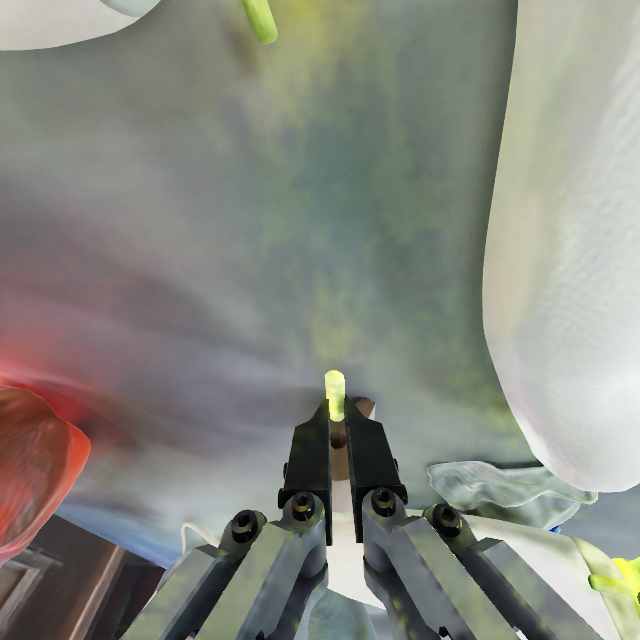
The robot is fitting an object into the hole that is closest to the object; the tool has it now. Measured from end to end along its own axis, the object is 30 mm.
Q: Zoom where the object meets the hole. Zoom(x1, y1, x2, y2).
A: zoom(280, 370, 390, 480)
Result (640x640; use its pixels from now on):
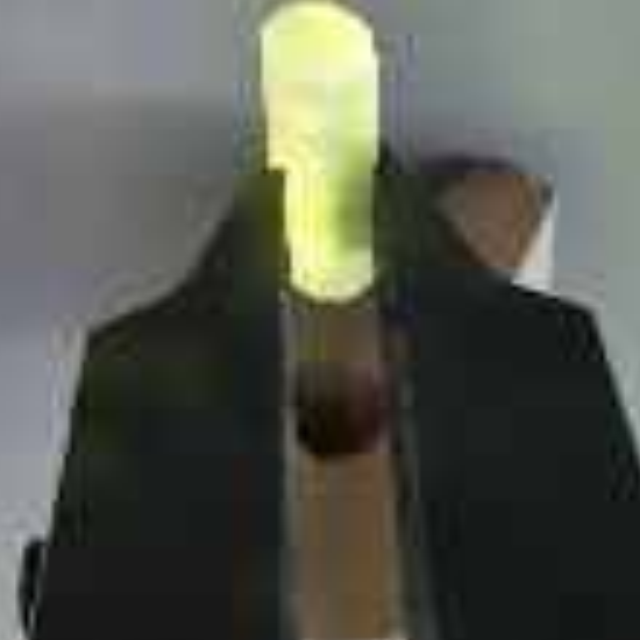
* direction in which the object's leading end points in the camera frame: [0.07, 0.82, 0.57]
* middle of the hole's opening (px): (333, 407)
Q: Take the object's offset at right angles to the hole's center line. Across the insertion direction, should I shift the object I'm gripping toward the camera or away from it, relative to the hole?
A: I should shift it toward the camera.
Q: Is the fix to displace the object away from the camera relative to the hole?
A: No
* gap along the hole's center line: 19.0 mm
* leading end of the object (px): (330, 268)
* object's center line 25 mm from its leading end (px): (321, 69)
